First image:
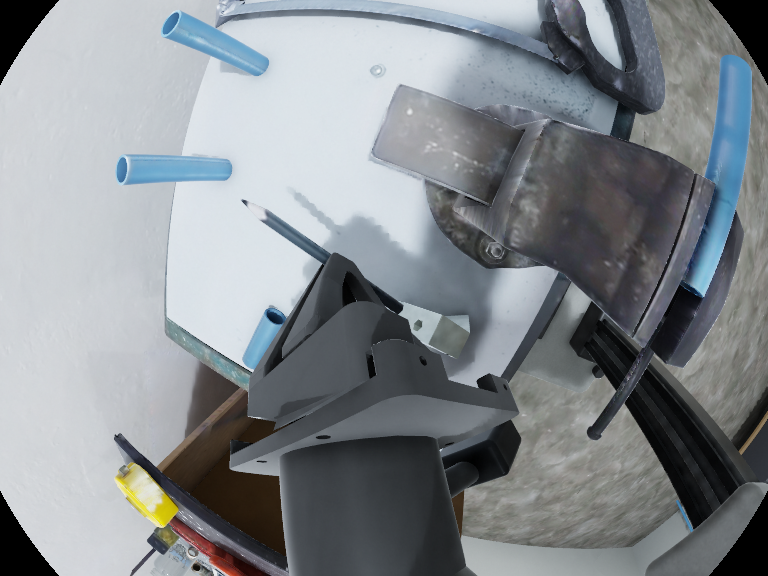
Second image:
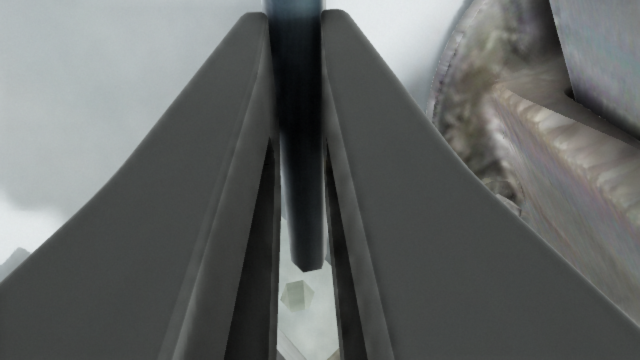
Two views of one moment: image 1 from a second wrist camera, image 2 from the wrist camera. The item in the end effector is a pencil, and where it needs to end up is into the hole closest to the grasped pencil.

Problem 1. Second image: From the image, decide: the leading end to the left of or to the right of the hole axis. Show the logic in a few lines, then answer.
Leading end at (309, 257), hole at (297, 295)
Gap along the axis ≈ 20.9 mm
Pushed straight in, it lands at (310, 293)
Its miss has a component of 13.0 px to the right
Scale that way ≈ 4.03 px/mm
Offset = 13.0 / 4.03 = 3.2 mm
So: Right

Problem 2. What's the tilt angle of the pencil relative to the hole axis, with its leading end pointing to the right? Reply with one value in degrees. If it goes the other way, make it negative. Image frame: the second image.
0

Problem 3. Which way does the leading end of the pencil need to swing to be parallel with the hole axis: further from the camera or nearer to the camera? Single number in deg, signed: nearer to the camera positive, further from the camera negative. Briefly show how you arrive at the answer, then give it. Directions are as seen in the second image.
Leading end at (309, 257)
50 mm back along its center line: (296, 47)
If it were straight, that would be at (302, 78)
The difference has a component of 33.5 px further from the camera
At about 5.55 px/mm, that's 33.5 / 5.55 = 6.0 mm
Its rear end leans asin(6.0 / 50) = 7° that way, so its leading end points nearer to the camera
So: -7
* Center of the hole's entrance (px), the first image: (417, 325)
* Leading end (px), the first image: (399, 309)
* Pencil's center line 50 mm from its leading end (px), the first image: (334, 264)
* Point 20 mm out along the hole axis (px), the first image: (397, 313)
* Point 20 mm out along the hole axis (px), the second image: (294, 262)
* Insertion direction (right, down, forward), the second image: [-0.01, 0.57, 0.82]
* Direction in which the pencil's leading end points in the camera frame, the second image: [0.01, 0.66, 0.75]
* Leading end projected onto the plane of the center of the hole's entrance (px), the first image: (421, 322)

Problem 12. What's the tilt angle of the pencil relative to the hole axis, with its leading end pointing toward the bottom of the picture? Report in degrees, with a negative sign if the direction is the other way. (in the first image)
+3

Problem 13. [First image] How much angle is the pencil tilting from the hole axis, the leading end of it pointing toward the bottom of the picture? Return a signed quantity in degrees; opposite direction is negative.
+3

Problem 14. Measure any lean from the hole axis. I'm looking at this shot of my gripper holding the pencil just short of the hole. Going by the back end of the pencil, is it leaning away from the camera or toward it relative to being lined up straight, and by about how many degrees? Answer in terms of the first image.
Away from the camera, 6°

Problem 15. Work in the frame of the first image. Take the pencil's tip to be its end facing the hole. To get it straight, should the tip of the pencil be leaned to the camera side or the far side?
Lean it 6° to the far side.

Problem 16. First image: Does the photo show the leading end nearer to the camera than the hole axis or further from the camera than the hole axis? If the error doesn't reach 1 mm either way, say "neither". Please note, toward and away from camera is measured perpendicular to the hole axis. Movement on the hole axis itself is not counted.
Nearer

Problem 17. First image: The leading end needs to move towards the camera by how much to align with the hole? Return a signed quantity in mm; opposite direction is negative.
-1.4
